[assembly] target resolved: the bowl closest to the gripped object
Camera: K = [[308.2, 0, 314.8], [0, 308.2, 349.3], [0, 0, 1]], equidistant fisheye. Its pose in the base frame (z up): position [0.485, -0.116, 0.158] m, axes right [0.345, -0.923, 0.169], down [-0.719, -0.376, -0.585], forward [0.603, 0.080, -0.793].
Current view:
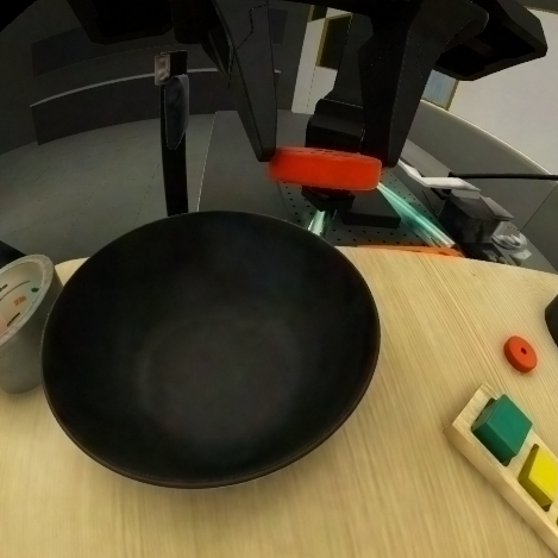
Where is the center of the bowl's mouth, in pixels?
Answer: (201, 297)
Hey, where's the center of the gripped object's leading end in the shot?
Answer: (322, 179)
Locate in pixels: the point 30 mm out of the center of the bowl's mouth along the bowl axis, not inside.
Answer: (195, 244)
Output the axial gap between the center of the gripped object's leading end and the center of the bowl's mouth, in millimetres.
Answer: 62.7
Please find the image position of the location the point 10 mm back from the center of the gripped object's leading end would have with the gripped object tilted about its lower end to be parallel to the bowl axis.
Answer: (328, 152)
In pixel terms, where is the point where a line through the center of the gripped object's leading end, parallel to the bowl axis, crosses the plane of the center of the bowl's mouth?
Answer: (297, 306)
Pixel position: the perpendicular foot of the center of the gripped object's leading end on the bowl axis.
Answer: (190, 168)
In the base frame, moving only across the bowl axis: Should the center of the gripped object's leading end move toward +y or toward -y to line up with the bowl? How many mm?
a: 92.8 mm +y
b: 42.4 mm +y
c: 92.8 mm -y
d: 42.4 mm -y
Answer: b
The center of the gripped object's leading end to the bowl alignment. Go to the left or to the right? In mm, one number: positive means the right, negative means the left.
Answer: -44.9
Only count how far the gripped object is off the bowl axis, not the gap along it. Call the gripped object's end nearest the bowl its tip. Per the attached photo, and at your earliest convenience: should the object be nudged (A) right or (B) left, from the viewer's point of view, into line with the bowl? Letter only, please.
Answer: B
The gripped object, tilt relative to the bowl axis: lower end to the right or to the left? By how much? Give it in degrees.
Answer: 2° right
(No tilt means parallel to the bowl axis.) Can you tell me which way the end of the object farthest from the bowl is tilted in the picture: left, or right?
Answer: Left
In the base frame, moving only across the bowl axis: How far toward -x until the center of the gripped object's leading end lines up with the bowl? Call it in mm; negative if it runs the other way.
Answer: +15.9
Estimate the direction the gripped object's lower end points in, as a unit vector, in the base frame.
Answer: [-0.20, -0.14, -0.97]
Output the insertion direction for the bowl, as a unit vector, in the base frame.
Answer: [0.00, 0.00, -1.00]
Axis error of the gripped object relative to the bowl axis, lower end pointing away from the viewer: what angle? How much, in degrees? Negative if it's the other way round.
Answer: -14
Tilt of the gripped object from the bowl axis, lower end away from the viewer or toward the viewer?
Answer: Toward
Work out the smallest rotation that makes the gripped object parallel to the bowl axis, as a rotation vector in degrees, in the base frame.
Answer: [8, -12, 0]
